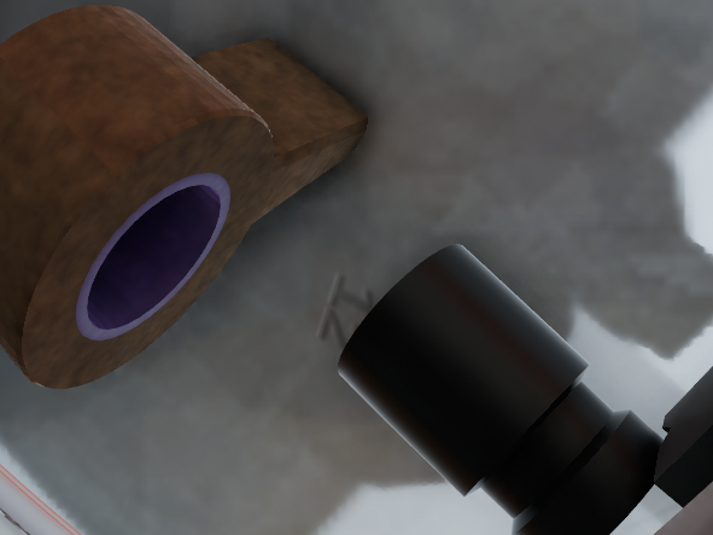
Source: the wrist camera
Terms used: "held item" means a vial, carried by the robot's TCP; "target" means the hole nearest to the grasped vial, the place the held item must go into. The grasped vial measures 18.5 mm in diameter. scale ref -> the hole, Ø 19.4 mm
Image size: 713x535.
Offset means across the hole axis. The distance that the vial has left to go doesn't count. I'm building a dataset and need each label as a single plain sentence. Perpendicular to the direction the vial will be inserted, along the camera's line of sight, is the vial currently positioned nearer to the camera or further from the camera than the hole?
It is positioned further from the camera.
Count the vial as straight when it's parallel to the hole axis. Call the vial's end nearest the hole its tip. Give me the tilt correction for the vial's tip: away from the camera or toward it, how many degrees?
Toward the camera, 5.7°
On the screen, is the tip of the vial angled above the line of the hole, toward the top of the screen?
Yes
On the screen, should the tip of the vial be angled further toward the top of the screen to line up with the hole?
No
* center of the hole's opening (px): x=156, y=259
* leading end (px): x=402, y=311
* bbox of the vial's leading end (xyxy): [337, 244, 463, 375]
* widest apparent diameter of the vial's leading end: 176 px
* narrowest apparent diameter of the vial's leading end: 43 px
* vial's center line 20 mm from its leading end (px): x=542, y=444
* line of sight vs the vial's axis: 76.2°
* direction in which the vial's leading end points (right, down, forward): [-0.73, -0.68, 0.12]
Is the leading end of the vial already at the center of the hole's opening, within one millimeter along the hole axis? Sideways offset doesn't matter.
no
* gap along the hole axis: 24 mm
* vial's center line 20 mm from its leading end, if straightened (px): x=549, y=434
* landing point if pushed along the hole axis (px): x=243, y=174
